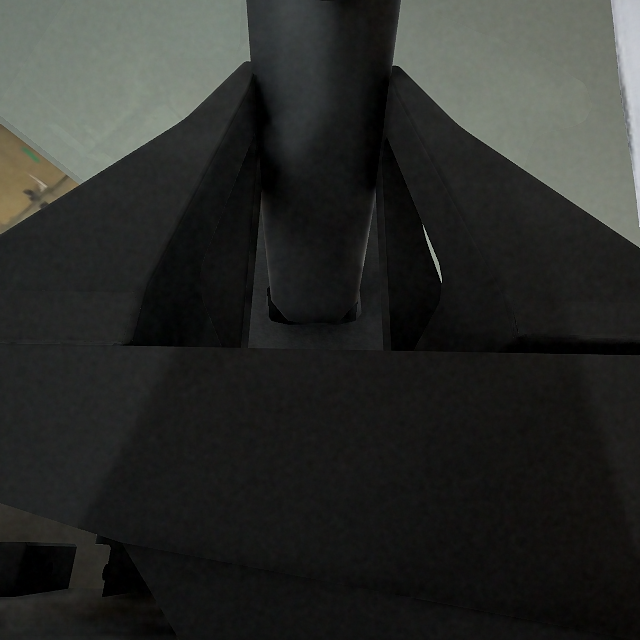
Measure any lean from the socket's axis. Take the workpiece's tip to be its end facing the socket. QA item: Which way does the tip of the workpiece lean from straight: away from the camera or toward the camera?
The tip leans 3° toward the camera.
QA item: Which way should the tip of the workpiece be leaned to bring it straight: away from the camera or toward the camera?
The tip should be leaned 3° away from the camera.
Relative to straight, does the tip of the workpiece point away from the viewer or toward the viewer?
toward
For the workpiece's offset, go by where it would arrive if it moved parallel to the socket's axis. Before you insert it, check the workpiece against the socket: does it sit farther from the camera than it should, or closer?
Closer
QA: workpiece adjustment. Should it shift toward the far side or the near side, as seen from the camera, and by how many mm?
Far side, 6 mm
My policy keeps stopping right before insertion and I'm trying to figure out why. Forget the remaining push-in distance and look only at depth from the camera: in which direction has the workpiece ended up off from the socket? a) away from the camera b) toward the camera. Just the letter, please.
b
